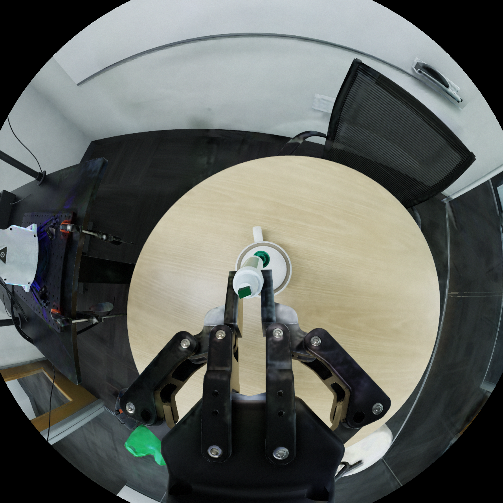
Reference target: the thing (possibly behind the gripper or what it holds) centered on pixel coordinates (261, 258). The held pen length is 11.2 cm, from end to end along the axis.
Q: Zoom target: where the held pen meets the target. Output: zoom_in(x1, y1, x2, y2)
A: zoom_in(220, 220, 320, 320)
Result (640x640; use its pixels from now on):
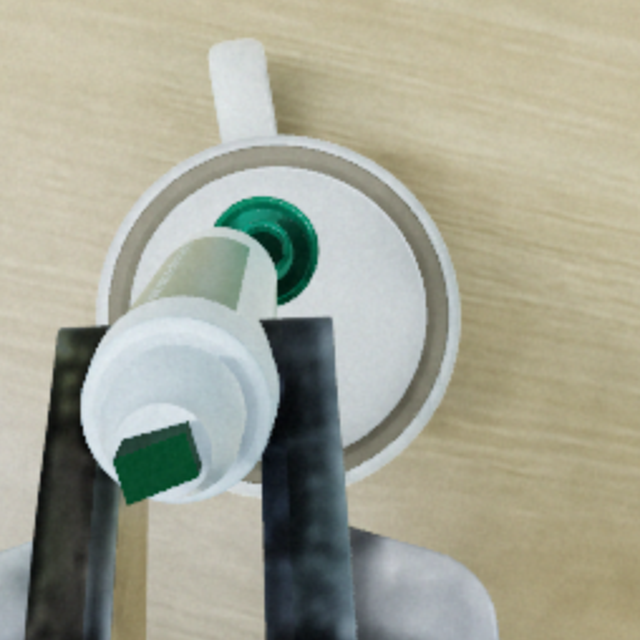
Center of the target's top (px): [262, 247]
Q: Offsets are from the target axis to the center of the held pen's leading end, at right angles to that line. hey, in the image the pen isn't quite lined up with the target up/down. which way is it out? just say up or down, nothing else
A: down
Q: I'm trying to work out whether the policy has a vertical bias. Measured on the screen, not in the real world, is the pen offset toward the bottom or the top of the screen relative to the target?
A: Bottom
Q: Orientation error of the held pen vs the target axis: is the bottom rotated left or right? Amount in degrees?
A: Left, 0.5°
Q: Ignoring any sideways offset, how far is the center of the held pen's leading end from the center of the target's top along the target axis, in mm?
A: Hard to tell when looking along the axis: roughly 0 to 15 mm. A look from the side would settle it.
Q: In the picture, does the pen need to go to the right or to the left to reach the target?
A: It needs to go to the right.
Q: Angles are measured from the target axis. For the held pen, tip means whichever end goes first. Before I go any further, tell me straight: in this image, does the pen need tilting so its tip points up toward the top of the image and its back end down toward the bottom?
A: No
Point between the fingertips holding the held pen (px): [200, 381]
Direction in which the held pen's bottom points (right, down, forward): [0.05, -0.05, 1.00]
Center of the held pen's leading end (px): [219, 284]
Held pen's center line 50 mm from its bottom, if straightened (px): [198, 246]
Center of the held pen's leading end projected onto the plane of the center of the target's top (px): [220, 287]
